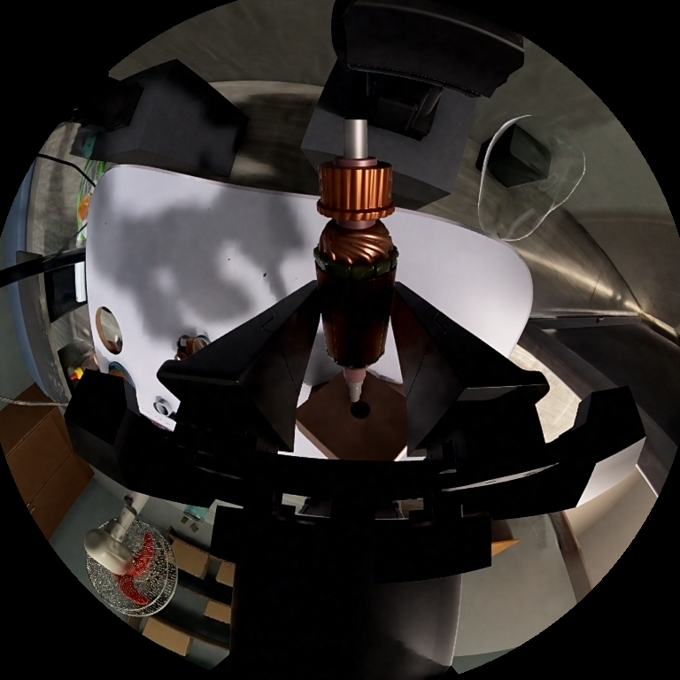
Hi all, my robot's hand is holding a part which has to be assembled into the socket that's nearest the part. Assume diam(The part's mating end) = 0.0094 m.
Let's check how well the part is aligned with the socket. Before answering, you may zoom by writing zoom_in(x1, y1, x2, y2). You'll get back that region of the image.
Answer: zoom_in(290, 350, 390, 450)
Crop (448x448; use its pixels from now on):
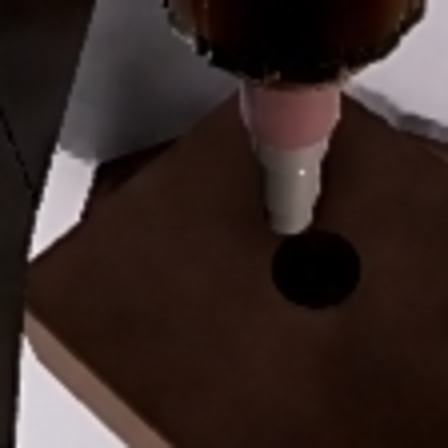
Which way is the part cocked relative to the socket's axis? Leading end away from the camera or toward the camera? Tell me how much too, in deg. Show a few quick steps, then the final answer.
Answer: Leading end at (288, 215)
50 mm back along its center line: (292, 40)
If it were straight, that would be at (284, 16)
The difference has a component of 22.5 px toward the camera
At about 5.77 px/mm, that's 22.5 / 5.77 = 3.9 mm
Its back end leans asin(3.9 / 50) = 4° that way, so its leading end points away from the camera
Answer: 4° away
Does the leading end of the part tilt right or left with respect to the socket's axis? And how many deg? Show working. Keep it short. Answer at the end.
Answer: Leading end at (288, 215)
50 mm back along its center line: (292, 40)
If it were straight, that would be at (284, 16)
The difference has a component of 8.4 px right
At about 7.73 px/mm, that's 8.4 / 7.73 = 1.1 mm
Its back end leans asin(1.1 / 50) = 1° that way, so its leading end points left
Answer: 1° left
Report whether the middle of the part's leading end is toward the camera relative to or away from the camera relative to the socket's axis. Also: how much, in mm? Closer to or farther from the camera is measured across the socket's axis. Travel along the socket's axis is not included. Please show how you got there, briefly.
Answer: Leading end at (288, 215), socket at (316, 268)
Gap along the axis ≈ 3.2 mm
Pushed straight in, it lands at (288, 225)
Its miss has a component of 42.9 px away from the camera
Scale that way ≈ 5.14 px/mm
Offset = 42.9 / 5.14 = 8.3 mm
Answer: 8.3 mm away
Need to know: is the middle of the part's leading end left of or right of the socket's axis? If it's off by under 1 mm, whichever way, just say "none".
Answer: Left
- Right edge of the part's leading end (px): (311, 215)
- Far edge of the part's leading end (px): (288, 194)
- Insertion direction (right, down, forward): [0.06, 0.71, 0.71]
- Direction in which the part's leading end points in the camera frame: [0.04, 0.65, 0.76]
